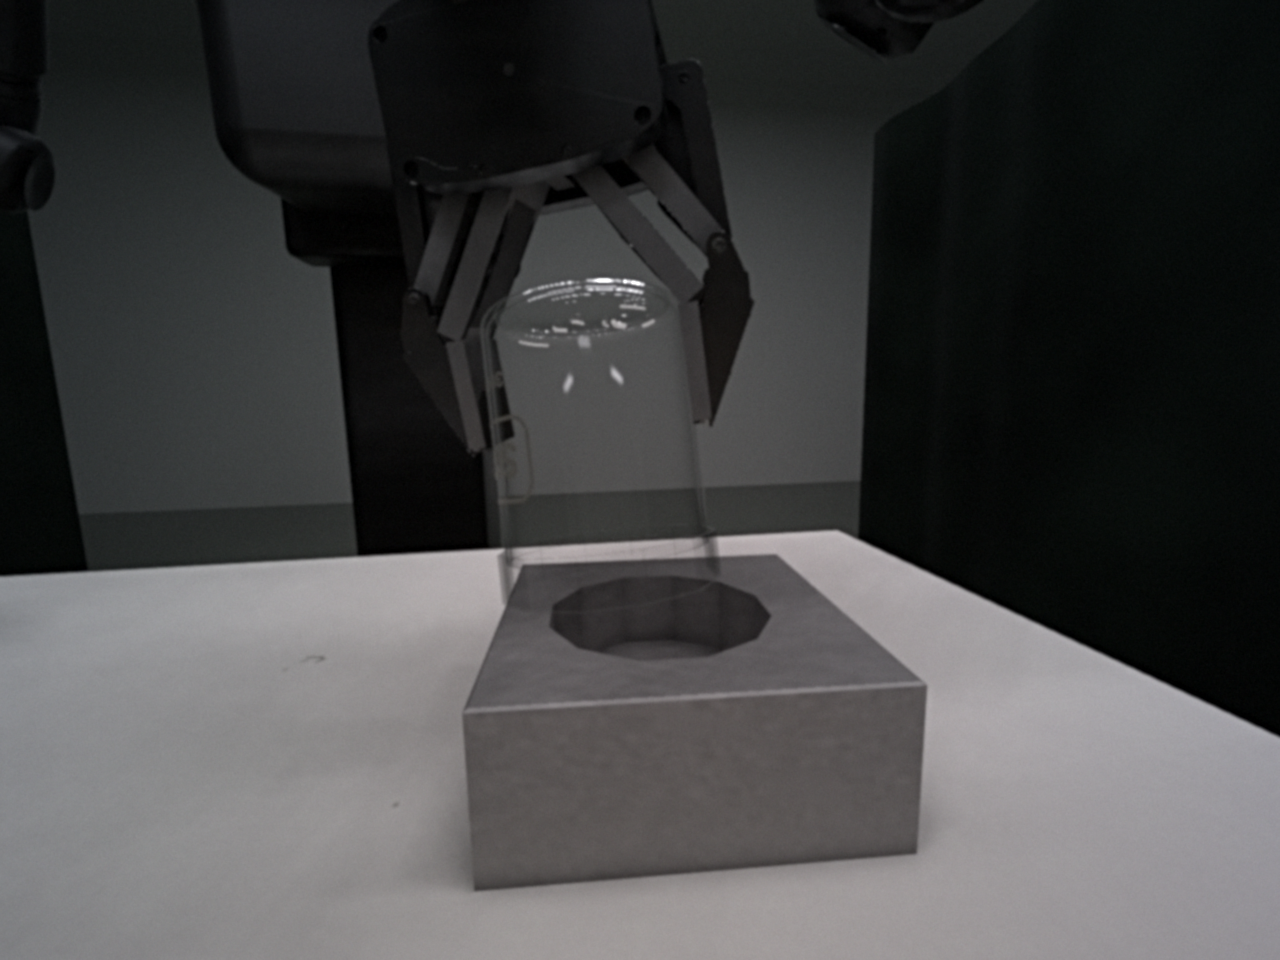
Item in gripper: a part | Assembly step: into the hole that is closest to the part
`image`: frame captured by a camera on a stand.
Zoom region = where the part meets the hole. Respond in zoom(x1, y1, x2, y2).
zoom(350, 260, 920, 830)
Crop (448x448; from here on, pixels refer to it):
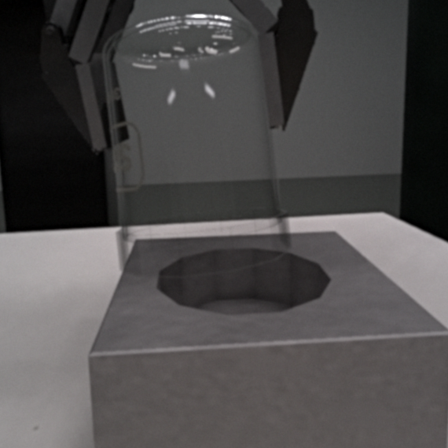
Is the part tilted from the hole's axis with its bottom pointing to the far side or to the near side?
Near side
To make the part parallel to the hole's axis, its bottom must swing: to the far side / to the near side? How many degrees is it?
8 degrees to the far side
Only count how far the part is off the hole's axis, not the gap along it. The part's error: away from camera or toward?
Away from the camera.
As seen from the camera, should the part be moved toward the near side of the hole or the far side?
near
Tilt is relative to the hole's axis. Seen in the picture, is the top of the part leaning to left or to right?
left
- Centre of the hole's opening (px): [242, 275]
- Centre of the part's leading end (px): [206, 255]
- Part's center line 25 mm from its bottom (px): [200, 200]
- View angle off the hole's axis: 68 degrees
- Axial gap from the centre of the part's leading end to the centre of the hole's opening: 8 mm
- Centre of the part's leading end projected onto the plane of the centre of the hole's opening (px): [207, 273]
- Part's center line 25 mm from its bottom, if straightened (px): [205, 201]
